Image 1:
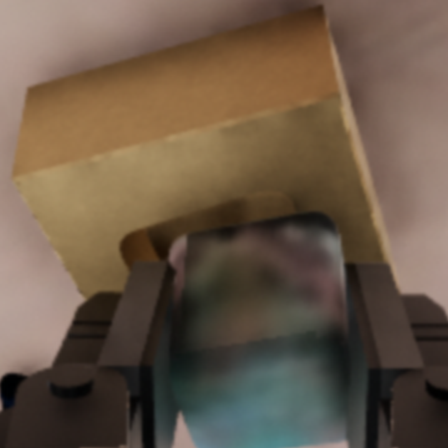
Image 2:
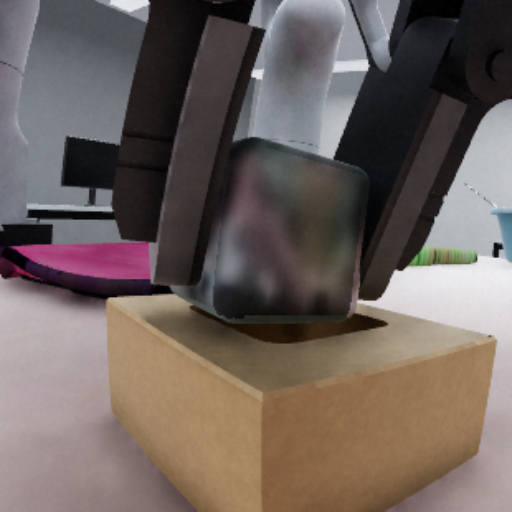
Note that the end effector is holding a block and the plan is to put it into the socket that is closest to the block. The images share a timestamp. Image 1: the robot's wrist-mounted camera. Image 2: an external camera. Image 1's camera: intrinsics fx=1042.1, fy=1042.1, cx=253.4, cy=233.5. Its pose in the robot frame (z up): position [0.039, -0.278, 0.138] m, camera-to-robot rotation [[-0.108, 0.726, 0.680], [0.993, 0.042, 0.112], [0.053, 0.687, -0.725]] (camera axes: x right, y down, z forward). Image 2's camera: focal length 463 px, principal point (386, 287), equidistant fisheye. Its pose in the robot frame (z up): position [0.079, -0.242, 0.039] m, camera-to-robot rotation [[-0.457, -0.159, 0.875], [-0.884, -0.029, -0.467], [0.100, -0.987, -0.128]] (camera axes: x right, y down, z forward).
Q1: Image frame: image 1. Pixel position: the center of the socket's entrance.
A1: (225, 274)
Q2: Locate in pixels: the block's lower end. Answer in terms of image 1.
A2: (264, 271)
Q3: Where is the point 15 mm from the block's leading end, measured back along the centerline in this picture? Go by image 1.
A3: (263, 347)
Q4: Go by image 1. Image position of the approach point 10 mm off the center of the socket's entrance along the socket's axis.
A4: (227, 322)
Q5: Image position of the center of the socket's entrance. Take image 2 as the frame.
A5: (287, 315)
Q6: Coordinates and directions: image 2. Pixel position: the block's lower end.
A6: (257, 310)
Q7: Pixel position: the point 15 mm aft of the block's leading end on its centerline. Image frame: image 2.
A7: (268, 219)
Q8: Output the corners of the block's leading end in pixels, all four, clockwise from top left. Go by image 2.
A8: (163, 294), (279, 299), (364, 326), (223, 327)
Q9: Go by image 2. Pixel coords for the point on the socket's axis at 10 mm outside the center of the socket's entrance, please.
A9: (291, 257)
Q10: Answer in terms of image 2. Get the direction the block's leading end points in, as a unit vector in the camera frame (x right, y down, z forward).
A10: [-0.14, 0.99, 0.07]
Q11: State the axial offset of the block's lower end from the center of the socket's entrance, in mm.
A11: 1
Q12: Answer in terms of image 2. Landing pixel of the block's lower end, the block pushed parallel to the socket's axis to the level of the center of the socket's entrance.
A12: (257, 317)
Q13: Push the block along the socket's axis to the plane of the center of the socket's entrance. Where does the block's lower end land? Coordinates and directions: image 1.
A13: (263, 266)
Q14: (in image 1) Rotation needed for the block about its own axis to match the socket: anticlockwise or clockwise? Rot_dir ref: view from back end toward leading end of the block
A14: anticlockwise
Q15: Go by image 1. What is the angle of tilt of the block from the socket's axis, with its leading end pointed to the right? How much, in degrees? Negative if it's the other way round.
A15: +4
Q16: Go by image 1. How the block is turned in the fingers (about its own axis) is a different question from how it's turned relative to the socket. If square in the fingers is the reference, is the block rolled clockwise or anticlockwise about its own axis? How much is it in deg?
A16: 11 deg anticlockwise
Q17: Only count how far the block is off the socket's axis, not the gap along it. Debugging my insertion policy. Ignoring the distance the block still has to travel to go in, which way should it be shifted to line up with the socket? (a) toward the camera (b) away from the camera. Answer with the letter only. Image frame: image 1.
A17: b
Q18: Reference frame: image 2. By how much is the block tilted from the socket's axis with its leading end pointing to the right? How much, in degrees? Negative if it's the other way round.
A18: -3
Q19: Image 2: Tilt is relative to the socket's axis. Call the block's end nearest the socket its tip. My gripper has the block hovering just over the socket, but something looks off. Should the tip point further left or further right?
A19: Further right.
